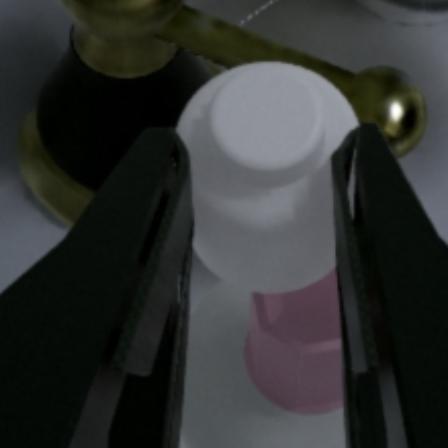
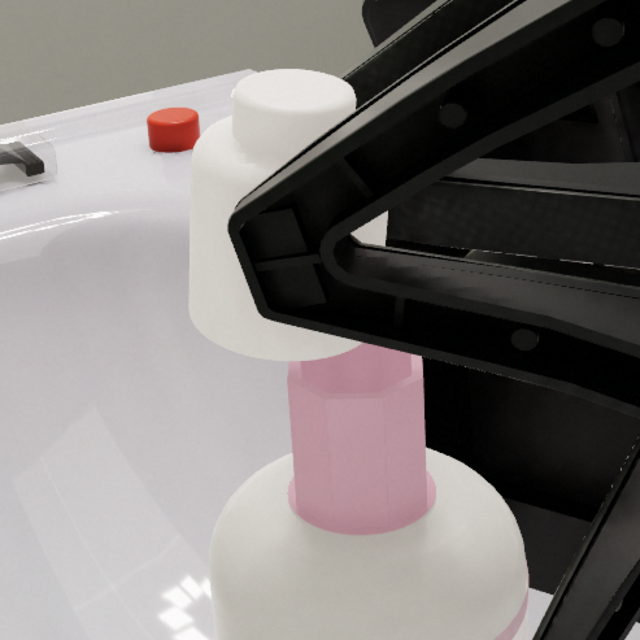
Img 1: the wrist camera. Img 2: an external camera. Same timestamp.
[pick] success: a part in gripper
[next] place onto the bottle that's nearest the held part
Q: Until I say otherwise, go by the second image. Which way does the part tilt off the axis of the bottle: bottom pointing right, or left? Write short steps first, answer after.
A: Bottom at [283, 309]
20 mm back along its center line: [291, 163]
If it were straight, that would be at [273, 159]
The difference has a component of 17.8 px right
At about 8.47 px/mm, that's 17.8 / 8.47 = 2.1 mm
Its upper end leans asin(2.1 / 20) = 6° that way, so its bottom points left
Answer: left
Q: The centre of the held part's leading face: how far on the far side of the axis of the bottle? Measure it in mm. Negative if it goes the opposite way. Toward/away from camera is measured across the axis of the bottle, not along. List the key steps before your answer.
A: The second image: bottom at [283, 309], bottle at [355, 364]
The first image: bottom at [272, 211], bottle at [315, 295]
Let g be the gap along the axis, d the offset away from the second image's camera, and s the offset to the right in the second image
s ≈ -8.7 mm
In the second image it looks 7.2 mm out along the axis: 0.87 g + 0.49 d + 0.01 s = 7.2
In the first image it looks -6.9 mm across the axis (right is positive): 0.94 d + 0.34 s = -6.9
Solving: g = 10.7 mm, d = -4.2 mm
Answer: -4.2
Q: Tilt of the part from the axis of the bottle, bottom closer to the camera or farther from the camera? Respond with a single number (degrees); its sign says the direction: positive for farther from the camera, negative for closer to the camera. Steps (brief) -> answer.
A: Bottom at [283, 309]
20 mm back along its center line: [291, 163]
If it were straight, that would be at [273, 159]
The difference has a component of 4.0 px closer to the camera
At about 3.0 px/mm, that's 4.0 / 3.0 = 1.3 mm
Its upper end leans asin(1.3 / 20) = 4° that way, so its bottom points farther from the camera
Answer: 4
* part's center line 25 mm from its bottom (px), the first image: [267, 131]
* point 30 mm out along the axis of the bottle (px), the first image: [325, 187]
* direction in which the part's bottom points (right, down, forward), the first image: [-0.04, 0.41, 0.91]
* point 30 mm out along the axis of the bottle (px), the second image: [345, 147]
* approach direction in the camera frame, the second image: [0.09, 0.92, 0.39]
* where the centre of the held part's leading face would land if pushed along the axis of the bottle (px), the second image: [289, 384]
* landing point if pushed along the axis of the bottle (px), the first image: [270, 248]
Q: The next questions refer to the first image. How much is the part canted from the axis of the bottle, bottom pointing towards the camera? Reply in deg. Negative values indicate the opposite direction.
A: -7
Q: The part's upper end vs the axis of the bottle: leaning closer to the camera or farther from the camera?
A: closer
